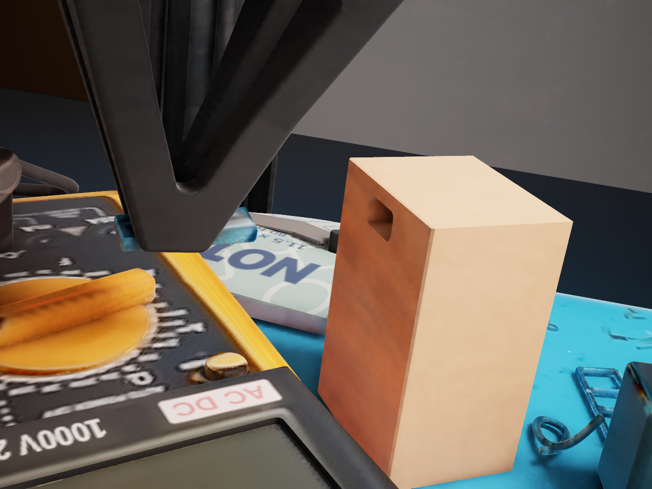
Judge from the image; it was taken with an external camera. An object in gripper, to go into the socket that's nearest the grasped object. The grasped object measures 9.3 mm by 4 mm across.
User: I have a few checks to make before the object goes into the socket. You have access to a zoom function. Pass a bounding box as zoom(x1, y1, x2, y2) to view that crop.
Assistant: zoom(110, 99, 500, 489)
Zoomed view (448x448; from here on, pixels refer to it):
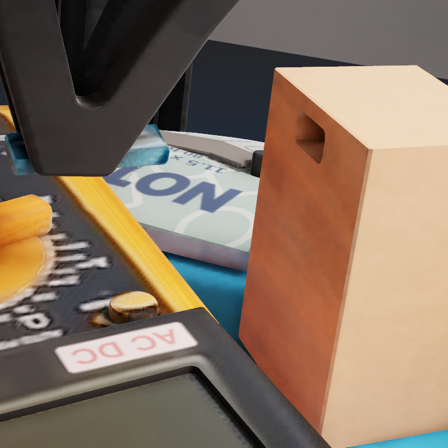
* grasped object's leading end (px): (162, 143)
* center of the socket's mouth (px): (309, 136)
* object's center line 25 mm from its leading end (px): (31, 152)
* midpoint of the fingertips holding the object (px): (65, 162)
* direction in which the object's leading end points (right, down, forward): [0.92, -0.07, 0.39]
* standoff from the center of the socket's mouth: 31.4 mm
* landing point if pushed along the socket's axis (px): (311, 137)
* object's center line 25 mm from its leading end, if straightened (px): (31, 149)
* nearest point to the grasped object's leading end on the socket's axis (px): (161, 143)
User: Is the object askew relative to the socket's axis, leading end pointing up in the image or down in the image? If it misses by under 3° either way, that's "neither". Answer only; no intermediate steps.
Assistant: neither
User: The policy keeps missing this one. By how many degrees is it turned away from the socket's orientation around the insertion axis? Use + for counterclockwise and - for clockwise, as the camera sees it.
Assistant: -10°
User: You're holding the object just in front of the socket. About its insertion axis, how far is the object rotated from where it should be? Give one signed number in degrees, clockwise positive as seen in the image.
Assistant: +10°
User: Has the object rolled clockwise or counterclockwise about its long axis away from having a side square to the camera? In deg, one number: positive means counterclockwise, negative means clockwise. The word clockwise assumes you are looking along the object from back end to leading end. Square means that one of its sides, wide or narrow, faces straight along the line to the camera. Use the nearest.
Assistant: -35
